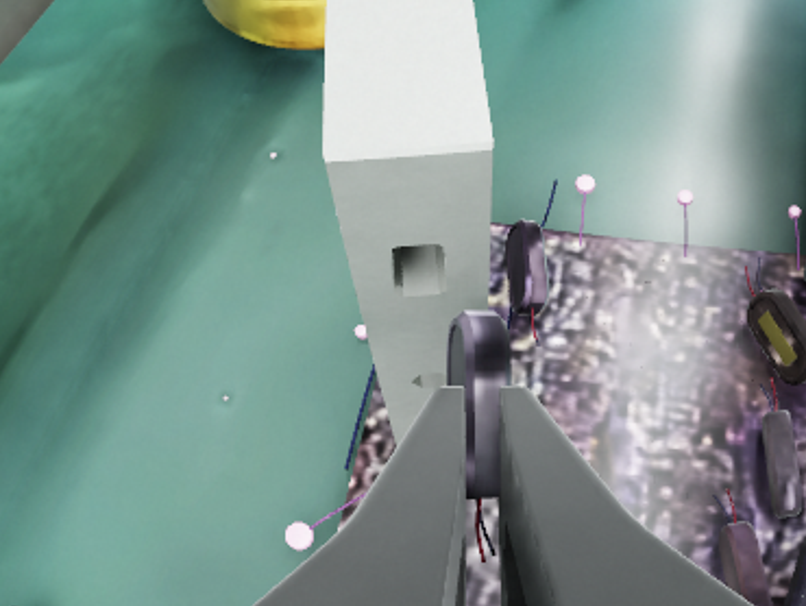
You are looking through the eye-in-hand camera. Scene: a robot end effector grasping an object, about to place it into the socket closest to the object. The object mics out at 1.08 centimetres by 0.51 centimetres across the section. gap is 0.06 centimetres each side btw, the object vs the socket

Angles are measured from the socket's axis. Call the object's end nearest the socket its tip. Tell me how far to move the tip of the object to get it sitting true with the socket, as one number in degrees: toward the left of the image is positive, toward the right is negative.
6°

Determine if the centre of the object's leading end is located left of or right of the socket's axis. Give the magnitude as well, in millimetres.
Right, 6.2 mm

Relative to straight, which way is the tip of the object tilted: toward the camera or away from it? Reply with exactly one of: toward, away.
toward

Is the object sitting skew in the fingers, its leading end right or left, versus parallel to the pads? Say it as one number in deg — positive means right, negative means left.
0

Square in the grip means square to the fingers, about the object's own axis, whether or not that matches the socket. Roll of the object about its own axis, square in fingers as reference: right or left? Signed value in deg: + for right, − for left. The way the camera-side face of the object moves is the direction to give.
14

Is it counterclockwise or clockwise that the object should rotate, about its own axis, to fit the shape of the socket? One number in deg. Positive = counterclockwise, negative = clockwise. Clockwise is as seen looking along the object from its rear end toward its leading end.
13

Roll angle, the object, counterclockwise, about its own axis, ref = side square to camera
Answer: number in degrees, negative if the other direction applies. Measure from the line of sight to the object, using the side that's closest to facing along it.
-14

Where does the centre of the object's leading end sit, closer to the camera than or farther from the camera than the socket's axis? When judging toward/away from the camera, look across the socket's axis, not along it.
Farther

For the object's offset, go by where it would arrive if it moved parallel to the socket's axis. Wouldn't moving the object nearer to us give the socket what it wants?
Yes
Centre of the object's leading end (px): (477, 311)
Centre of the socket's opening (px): (418, 271)
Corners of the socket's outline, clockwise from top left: (387, 247), (444, 243), (447, 293), (395, 297)
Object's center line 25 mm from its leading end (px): (478, 527)
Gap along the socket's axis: 5.0 mm
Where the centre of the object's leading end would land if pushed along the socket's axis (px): (472, 273)
